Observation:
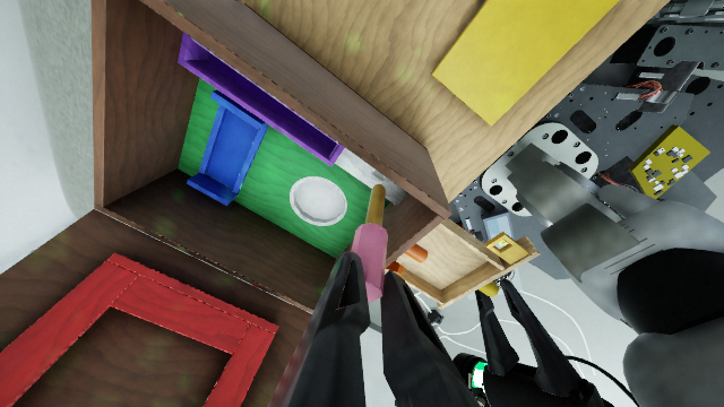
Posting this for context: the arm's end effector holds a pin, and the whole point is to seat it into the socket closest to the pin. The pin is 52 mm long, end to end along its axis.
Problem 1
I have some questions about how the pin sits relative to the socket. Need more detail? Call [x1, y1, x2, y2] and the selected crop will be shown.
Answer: [320, 130, 440, 250]
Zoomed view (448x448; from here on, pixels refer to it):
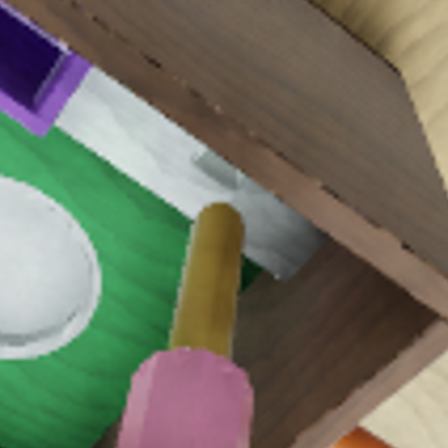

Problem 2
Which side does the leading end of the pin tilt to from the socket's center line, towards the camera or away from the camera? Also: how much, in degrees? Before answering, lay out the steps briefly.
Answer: Leading end at [221, 210]
30 mm back along its center line: [192, 393]
If it were straight, that would be at [207, 363]
The difference has a component of 32.9 px away from the camera
At about 8.12 px/mm, that's 32.9 / 8.12 = 4.1 mm
Its tail end leans asin(4.1 / 30) = 8° that way, so its leading end points towards the camera
Answer: towards, 8 degrees

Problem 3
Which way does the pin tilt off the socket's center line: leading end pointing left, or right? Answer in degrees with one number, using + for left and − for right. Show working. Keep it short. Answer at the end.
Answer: Leading end at [221, 210]
30 mm back along its center line: [192, 393]
If it were straight, that would be at [207, 363]
The difference has a component of 12.9 px left
At about 10.52 px/mm, that's 12.9 / 10.52 = 1.2 mm
Its tail end leans asin(1.2 / 30) = 2° that way, so its leading end points right
Answer: -2

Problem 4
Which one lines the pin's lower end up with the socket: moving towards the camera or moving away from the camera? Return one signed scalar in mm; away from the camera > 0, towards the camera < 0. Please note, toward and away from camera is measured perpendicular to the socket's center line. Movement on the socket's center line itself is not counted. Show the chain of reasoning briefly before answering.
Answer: Leading end at [221, 210], socket at [232, 157]
Gap along the axis ≈ 20.9 mm
Pushed straight in, it lands at [227, 141]
Its miss has a component of 15.1 px towards the camera
Scale that way ≈ 6.37 px/mm
Offset = 15.1 / 6.37 = 2.4 mm
Answer: 2.4

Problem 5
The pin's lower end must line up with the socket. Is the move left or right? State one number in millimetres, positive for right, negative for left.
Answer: 0.8
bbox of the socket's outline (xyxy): [192, 119, 272, 192]
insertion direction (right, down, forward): [0.11, -0.54, 0.83]
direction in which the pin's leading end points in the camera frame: [0.15, -0.64, 0.75]
